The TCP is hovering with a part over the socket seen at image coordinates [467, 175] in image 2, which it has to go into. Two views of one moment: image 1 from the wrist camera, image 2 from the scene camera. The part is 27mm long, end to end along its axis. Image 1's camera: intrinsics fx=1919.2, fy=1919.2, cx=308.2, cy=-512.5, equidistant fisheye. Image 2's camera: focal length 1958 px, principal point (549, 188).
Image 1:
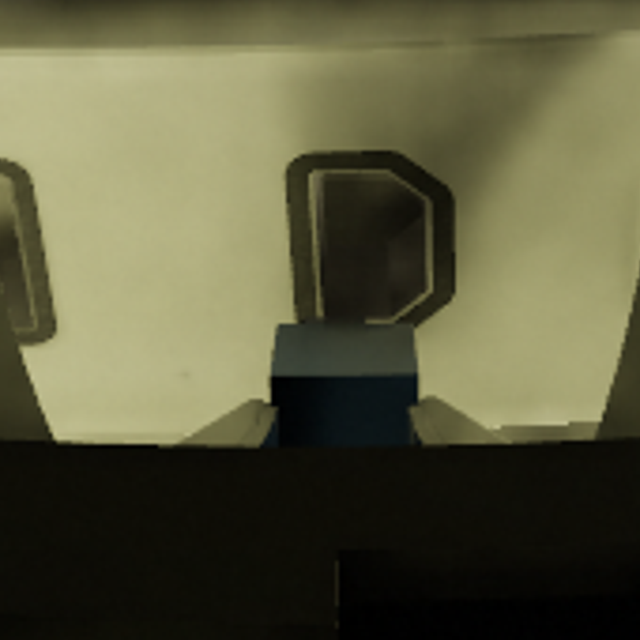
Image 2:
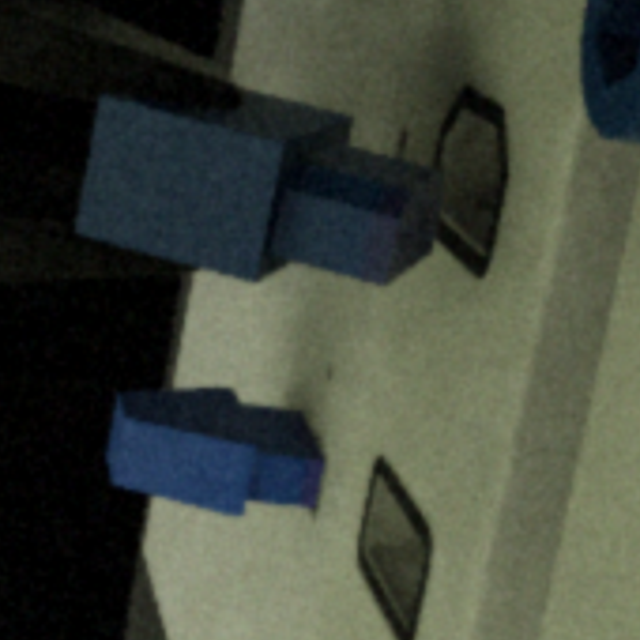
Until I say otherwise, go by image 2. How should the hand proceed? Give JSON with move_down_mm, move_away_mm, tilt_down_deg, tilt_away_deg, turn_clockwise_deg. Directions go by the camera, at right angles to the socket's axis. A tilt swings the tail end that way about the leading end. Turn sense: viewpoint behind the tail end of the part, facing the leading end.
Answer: {"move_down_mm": -5.1, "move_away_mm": 12.1, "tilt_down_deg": 6, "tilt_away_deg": -27, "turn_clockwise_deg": 0}
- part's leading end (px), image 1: (346, 398)
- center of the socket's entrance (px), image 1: (372, 250)
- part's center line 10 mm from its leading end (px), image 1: (346, 430)
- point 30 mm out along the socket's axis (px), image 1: (373, 482)
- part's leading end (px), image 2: (419, 225)
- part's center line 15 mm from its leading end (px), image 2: (257, 182)
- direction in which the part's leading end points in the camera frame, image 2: [0.96, 0.25, -0.14]
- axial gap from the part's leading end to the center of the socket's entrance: 7.3 mm
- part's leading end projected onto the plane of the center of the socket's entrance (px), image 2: (499, 236)
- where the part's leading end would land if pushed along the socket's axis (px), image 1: (347, 346)
